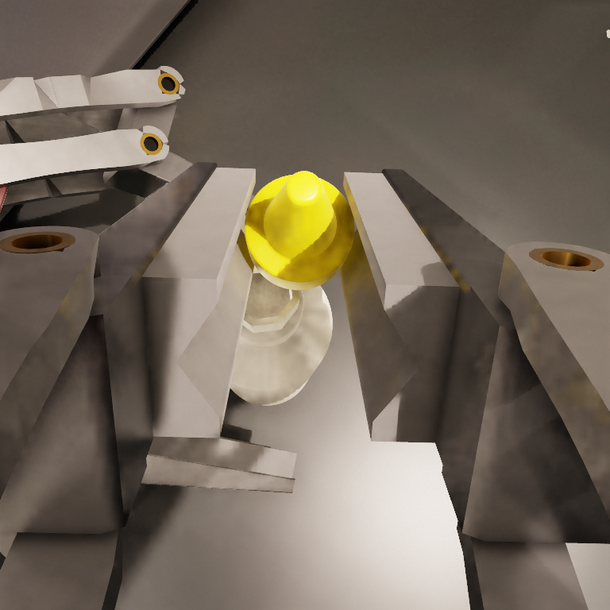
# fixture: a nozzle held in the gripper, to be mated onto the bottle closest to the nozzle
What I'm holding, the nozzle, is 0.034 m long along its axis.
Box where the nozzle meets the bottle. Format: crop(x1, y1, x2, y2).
crop(130, 80, 440, 390)
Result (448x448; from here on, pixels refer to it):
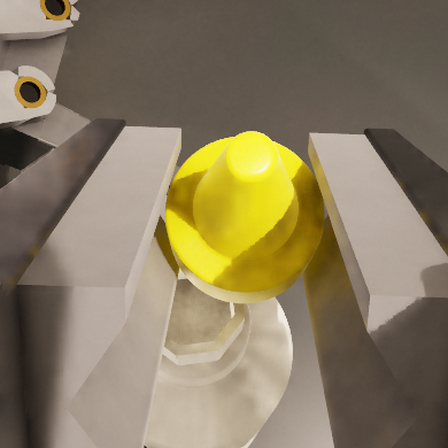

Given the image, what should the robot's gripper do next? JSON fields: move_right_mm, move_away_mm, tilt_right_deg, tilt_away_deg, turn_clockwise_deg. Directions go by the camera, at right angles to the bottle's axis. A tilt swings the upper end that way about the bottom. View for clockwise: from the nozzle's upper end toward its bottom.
{"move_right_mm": -6.6, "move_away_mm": -9.1, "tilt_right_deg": 1, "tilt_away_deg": 5, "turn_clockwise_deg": 0}

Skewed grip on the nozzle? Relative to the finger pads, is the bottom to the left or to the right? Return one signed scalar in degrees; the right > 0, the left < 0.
-1
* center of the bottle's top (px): (191, 302)
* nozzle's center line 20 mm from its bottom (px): (247, 193)
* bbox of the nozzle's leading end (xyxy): [169, 161, 315, 304]
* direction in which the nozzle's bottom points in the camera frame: [-0.04, 0.12, 0.99]
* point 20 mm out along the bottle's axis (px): (188, 263)
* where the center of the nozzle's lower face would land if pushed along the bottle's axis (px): (241, 243)
